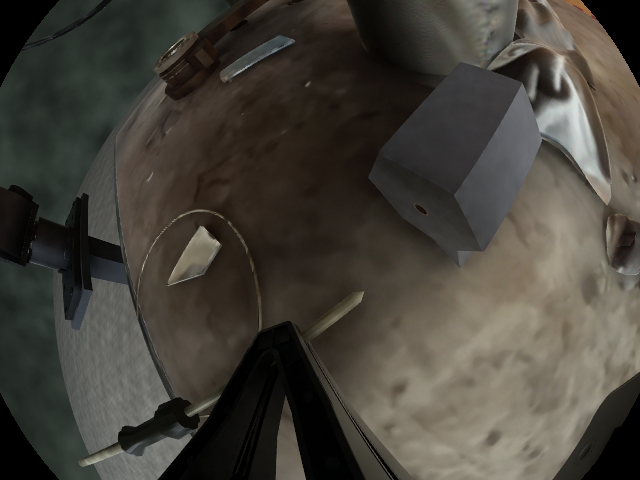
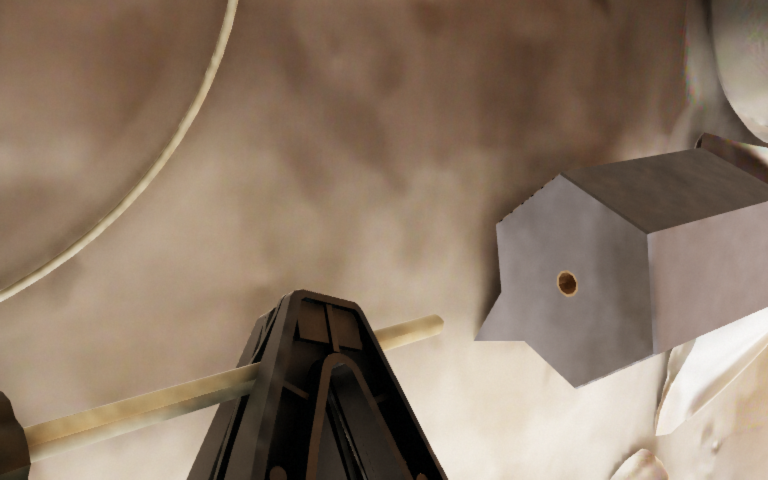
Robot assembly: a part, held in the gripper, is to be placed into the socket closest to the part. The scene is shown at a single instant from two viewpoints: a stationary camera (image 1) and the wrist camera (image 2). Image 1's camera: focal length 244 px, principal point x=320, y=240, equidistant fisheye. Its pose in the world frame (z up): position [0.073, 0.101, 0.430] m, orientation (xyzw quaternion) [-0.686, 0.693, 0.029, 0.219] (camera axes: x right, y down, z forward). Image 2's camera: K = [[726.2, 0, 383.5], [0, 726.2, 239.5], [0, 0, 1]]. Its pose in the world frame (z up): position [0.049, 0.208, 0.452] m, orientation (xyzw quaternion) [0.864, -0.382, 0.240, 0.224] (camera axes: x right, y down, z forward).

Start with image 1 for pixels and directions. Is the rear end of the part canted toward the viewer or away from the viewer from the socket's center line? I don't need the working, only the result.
toward
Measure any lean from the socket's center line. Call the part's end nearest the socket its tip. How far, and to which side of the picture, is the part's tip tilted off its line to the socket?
9° to the right
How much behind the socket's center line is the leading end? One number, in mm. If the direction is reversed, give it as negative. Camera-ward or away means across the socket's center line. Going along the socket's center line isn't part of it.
3.1
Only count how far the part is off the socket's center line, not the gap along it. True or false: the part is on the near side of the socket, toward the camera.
False
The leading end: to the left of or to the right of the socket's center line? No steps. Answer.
right
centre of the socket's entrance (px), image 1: x=420, y=209
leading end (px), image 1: x=364, y=290
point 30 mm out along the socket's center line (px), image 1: x=358, y=284
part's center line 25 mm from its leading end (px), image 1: x=300, y=339
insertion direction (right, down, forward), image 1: [0.65, -0.76, -0.03]
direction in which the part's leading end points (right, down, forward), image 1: [0.79, -0.60, 0.12]
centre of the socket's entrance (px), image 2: x=567, y=283
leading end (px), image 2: x=444, y=321
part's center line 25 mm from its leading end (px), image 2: x=354, y=348
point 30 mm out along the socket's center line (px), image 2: x=459, y=316
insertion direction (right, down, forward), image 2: [0.81, -0.17, 0.56]
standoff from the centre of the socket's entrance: 30.6 mm
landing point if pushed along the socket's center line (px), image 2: x=553, y=288
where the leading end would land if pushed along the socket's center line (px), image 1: x=425, y=217
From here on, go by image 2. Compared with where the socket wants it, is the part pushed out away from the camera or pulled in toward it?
Pushed out
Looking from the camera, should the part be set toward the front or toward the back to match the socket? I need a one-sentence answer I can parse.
It should be set toward the front.
